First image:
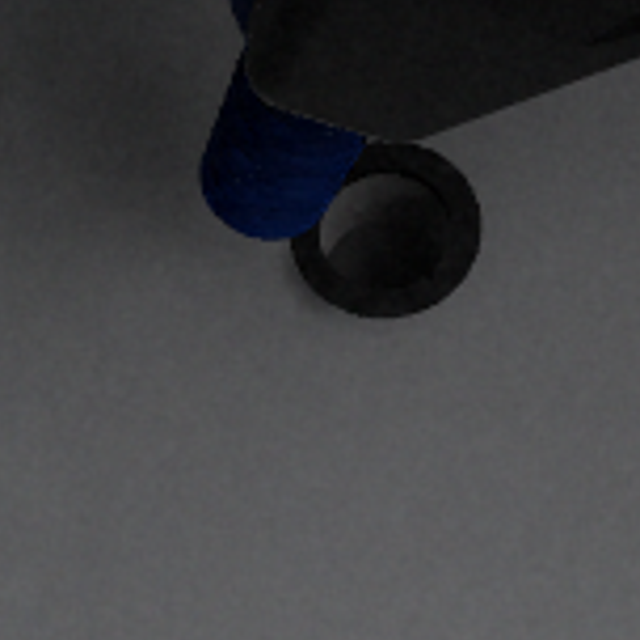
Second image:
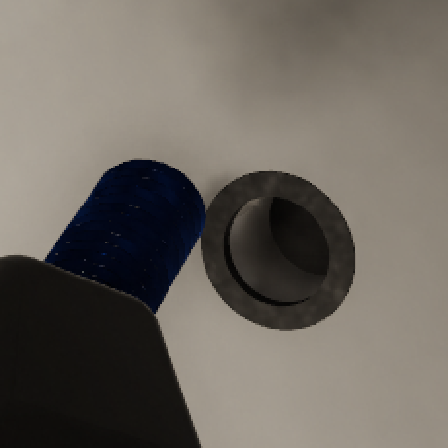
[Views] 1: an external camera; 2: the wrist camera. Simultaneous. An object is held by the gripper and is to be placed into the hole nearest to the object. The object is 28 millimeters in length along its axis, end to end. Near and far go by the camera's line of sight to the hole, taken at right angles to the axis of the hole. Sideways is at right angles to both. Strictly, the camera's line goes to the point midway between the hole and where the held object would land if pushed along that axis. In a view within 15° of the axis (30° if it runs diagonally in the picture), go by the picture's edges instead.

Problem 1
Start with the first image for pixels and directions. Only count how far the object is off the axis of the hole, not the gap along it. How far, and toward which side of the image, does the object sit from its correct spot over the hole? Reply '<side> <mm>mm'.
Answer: left 7.4mm
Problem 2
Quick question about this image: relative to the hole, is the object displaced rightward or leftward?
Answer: It's displaced leftward.
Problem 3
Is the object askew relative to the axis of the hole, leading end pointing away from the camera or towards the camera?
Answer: towards
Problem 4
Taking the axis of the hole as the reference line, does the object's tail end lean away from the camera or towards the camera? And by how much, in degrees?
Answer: 3 degrees away
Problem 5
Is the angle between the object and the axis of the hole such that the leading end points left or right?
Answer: left
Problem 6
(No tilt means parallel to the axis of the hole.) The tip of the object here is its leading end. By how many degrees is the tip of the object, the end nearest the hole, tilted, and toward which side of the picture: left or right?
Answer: 16° to the left
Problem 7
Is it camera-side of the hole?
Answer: Yes.
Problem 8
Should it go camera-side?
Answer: No.
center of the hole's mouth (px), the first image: x=384, y=228
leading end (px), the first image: x=264, y=183
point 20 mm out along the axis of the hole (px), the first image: x=386, y=91
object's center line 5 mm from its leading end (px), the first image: x=283, y=143
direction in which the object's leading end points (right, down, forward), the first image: [-0.10, 0.28, 0.95]
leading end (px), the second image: x=150, y=206
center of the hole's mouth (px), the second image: x=275, y=251
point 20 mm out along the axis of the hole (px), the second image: x=159, y=326
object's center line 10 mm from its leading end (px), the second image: x=105, y=277
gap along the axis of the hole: 12.9 mm
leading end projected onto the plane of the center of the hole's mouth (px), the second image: x=225, y=168
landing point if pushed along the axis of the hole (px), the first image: x=276, y=260
